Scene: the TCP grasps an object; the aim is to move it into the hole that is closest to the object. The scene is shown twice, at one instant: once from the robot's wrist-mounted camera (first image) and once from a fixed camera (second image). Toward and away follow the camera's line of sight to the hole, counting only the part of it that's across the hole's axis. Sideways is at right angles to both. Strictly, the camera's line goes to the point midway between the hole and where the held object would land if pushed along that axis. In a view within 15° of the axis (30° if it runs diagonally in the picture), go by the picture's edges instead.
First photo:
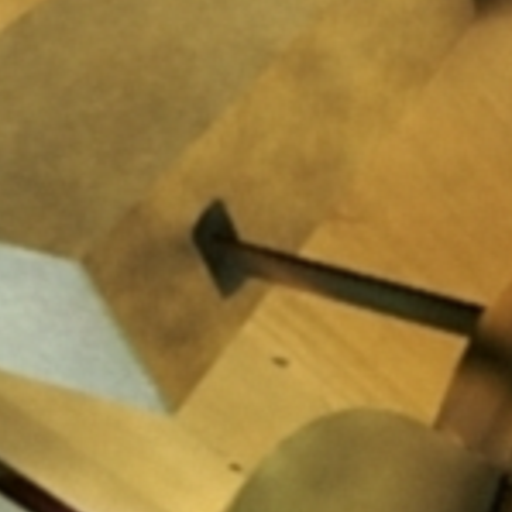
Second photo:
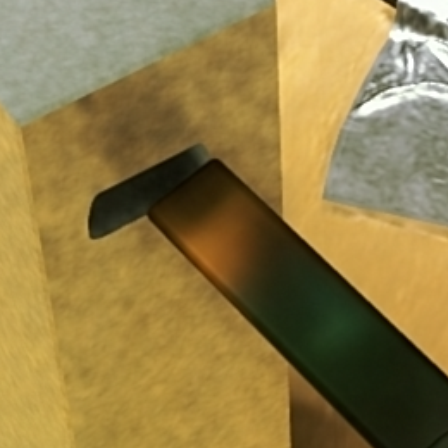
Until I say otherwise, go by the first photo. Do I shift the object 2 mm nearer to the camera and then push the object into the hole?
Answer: No. That move goes the wrong way. Tilt the object's tail end 2° toward the top of the picture and 4° further from the camera, pivoting on its leading end. Roll it 15° clockwise, as seen from its tail end. Shift the object 2 mm further from the camera. Then guide it straight in.
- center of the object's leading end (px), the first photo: (225, 254)
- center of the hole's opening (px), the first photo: (222, 251)
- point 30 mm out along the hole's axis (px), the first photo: (475, 310)
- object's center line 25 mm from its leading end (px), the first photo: (428, 312)
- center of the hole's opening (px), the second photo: (149, 190)
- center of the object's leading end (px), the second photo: (178, 183)
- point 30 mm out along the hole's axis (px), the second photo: (350, 424)
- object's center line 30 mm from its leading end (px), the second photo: (396, 393)
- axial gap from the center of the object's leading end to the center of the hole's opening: 2 mm
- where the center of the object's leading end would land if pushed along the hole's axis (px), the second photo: (166, 169)
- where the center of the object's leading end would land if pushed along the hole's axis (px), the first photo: (208, 250)
